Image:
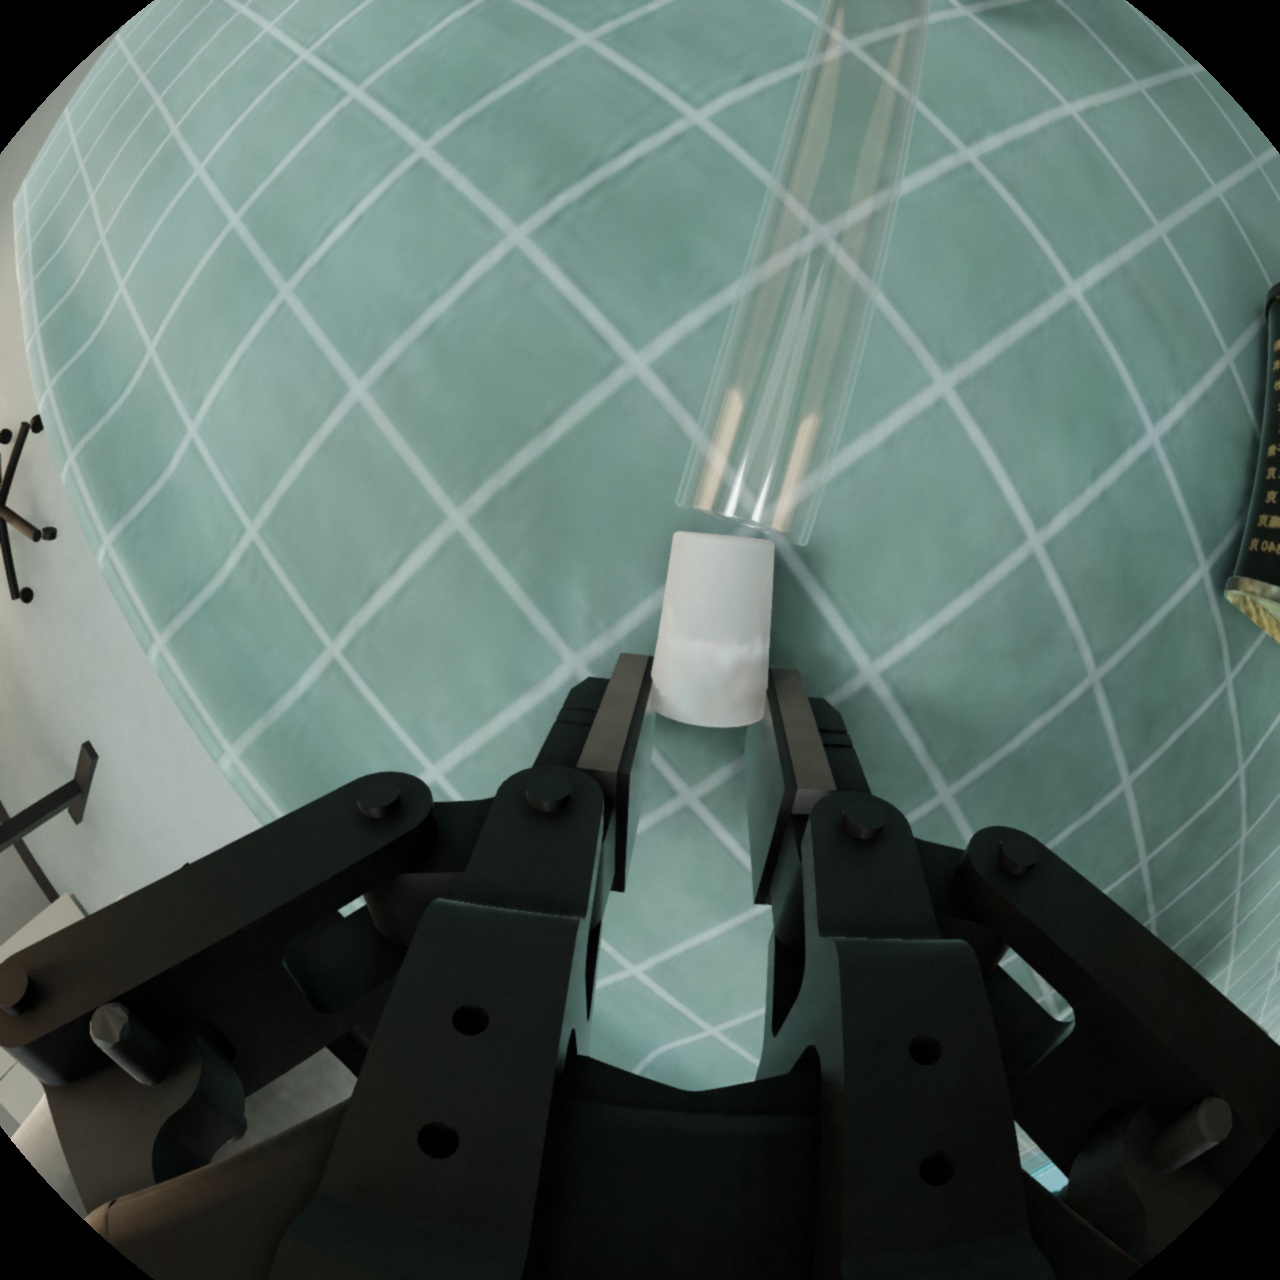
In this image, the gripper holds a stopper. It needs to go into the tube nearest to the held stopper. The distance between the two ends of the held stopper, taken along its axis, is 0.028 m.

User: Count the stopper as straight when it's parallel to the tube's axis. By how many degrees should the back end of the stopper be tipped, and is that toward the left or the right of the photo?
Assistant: 12°, toward the left.
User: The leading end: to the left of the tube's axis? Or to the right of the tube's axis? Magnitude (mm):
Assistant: Left, 2 mm
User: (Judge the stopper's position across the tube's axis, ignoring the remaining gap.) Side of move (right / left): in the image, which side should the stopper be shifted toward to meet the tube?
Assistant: Right
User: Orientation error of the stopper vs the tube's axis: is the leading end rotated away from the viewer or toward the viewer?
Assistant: Away
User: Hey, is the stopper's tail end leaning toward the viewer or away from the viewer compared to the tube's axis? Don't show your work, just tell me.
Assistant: Toward
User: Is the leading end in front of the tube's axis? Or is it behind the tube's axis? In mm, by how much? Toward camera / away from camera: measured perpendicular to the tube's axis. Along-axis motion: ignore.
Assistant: Hard to tell from this view: somewhere between 4 mm behind and 20 mm behind. A closer look or another angle would help.
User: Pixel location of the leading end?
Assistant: [724, 535]
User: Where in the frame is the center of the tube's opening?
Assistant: [740, 523]
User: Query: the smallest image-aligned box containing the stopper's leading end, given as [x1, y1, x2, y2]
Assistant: [673, 530, 775, 541]
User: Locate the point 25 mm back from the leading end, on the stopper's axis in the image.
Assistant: [708, 689]
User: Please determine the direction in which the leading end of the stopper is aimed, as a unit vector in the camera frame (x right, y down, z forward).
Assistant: [0.08, -0.97, -0.21]
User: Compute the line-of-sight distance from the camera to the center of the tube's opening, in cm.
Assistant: 8.0 cm
